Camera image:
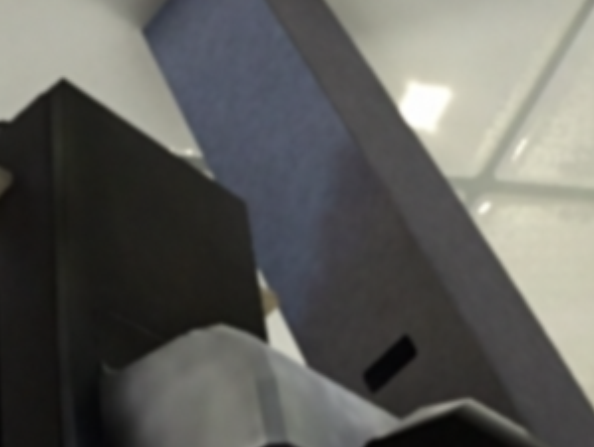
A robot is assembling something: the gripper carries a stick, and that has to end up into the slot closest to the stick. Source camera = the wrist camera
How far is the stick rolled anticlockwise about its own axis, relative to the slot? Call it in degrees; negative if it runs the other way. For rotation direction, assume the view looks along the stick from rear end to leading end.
1.8
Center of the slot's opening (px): [389, 364]

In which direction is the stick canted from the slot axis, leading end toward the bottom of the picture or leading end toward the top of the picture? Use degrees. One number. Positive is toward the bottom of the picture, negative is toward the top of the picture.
3.1

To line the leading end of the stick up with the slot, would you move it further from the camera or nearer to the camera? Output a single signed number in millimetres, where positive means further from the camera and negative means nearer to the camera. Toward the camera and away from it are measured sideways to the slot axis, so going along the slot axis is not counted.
-6

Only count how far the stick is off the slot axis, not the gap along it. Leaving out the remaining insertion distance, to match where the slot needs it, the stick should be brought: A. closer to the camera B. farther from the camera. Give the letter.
A
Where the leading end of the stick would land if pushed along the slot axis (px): [349, 341]
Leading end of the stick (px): [262, 314]
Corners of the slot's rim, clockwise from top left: [360, 374], [406, 331], [419, 353], [372, 396]
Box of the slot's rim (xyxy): [360, 331, 419, 396]
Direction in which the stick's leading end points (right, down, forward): [0.61, 0.28, 0.75]
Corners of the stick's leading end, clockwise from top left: [240, 326], [277, 291], [283, 301], [246, 336]
